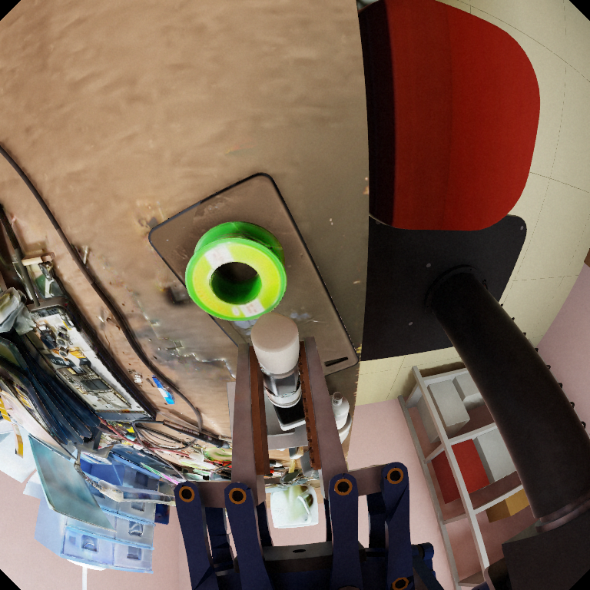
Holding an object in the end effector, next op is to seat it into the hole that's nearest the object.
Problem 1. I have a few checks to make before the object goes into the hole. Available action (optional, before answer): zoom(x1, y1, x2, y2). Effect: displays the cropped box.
zoom(220, 280, 410, 470)
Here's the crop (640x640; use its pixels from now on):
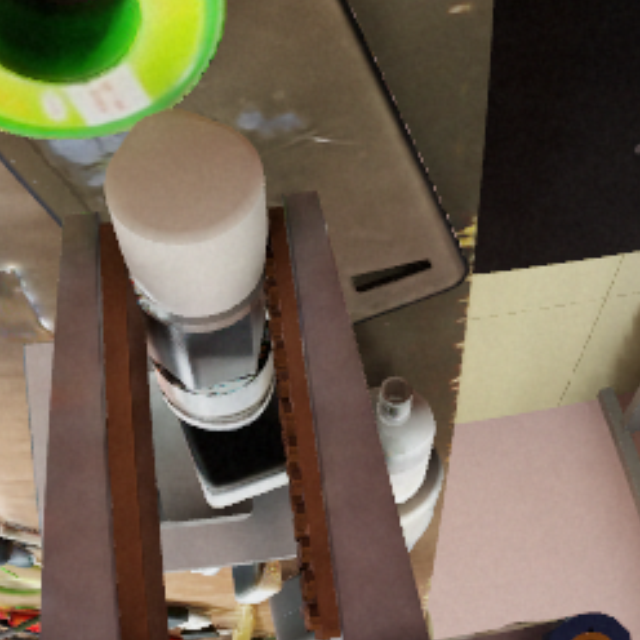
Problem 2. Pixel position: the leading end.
[236, 433]
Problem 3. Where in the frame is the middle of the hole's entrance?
[187, 447]
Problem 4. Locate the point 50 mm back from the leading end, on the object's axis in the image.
[214, 301]
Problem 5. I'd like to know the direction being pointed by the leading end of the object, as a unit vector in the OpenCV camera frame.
[0.04, 0.69, 0.72]
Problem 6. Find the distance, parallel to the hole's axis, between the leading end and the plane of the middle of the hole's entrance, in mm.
Hard to tell when looking along the axis: about 0 to 9 mm. A side view would help.
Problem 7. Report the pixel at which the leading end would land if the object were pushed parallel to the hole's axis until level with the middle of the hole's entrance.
[237, 435]
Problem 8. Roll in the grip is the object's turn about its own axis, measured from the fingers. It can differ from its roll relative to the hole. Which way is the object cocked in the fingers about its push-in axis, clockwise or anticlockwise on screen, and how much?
anticlockwise, 14°
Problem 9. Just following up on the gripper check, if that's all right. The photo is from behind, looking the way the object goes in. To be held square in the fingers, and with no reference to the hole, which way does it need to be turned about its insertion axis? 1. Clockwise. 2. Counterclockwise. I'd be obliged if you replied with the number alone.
1
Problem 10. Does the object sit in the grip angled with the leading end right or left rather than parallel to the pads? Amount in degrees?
0 deg
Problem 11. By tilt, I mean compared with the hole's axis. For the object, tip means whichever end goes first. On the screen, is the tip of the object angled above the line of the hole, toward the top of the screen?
No
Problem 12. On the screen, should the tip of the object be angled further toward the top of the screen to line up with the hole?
Yes
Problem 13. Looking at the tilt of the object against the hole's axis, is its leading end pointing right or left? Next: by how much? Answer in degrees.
right, 1 deg
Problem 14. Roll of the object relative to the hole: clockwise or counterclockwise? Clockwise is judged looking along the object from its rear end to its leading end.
counterclockwise
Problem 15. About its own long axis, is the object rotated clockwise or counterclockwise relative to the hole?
counterclockwise
